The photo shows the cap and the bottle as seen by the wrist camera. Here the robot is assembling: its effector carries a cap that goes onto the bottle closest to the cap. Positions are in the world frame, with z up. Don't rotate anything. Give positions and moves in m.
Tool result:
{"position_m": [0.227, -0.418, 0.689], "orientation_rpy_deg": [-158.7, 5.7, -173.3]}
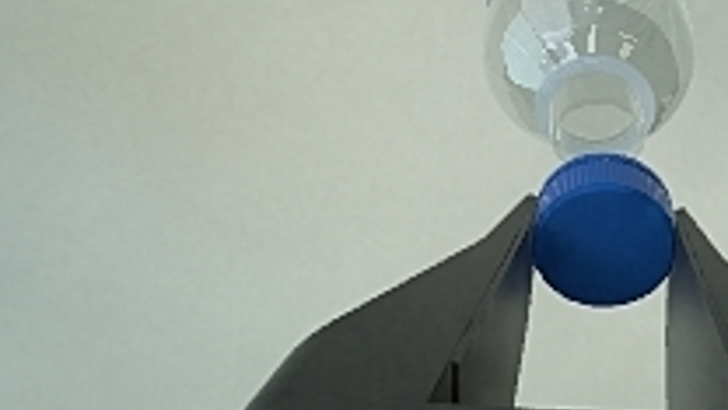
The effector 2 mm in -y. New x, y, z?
[0.227, -0.420, 0.689]

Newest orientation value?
[-158.7, 5.7, -173.3]

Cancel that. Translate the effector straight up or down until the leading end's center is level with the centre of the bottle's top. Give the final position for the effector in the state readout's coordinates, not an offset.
[0.227, -0.418, 0.657]
